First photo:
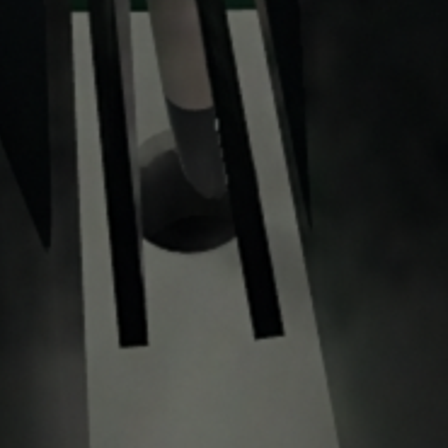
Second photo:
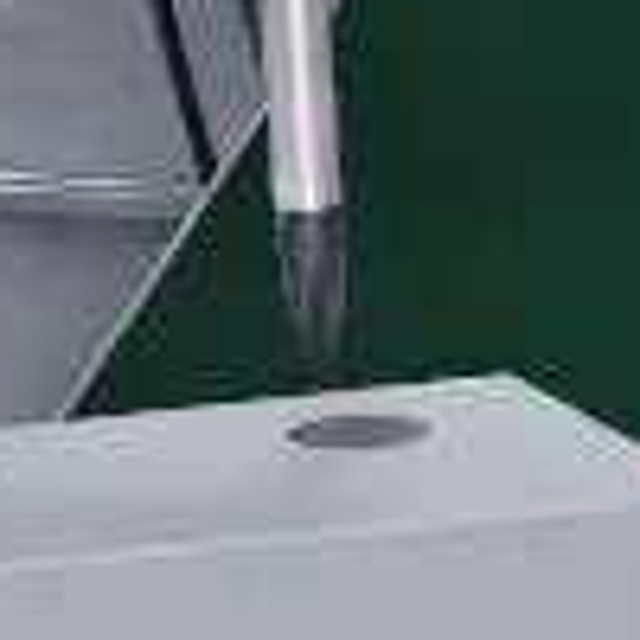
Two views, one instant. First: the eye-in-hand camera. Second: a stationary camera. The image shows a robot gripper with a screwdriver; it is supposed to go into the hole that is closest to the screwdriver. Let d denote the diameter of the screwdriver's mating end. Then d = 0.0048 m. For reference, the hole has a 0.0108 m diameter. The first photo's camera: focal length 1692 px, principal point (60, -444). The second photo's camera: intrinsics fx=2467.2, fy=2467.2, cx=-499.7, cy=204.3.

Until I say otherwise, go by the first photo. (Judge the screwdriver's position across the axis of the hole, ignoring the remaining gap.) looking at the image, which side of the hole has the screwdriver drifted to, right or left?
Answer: right
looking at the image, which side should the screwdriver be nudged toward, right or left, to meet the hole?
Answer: left
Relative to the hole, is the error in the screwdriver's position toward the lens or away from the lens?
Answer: Toward the lens
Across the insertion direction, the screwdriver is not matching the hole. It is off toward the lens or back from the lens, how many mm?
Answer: Toward the lens, 3.4 mm.
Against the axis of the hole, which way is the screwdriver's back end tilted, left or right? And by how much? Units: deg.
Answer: 1° left
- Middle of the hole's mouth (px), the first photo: (189, 187)
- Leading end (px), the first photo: (213, 192)
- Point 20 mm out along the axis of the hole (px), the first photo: (165, 29)
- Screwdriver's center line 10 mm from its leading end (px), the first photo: (201, 112)
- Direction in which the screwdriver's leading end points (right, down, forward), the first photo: [0.14, 0.79, 0.60]
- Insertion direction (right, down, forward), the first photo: [0.13, 0.78, 0.61]
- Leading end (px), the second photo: (321, 386)
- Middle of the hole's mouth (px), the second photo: (358, 431)
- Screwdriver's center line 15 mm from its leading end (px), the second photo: (309, 191)
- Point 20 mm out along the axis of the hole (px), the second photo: (338, 175)
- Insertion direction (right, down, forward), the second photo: [0.12, 0.98, 0.13]
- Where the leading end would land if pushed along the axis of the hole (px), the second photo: (326, 442)
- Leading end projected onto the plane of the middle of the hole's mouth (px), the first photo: (217, 224)
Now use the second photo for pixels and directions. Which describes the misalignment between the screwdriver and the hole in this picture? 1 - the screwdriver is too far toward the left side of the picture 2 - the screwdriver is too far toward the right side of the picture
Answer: 1
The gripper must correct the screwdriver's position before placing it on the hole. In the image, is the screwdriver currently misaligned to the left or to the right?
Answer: To the left
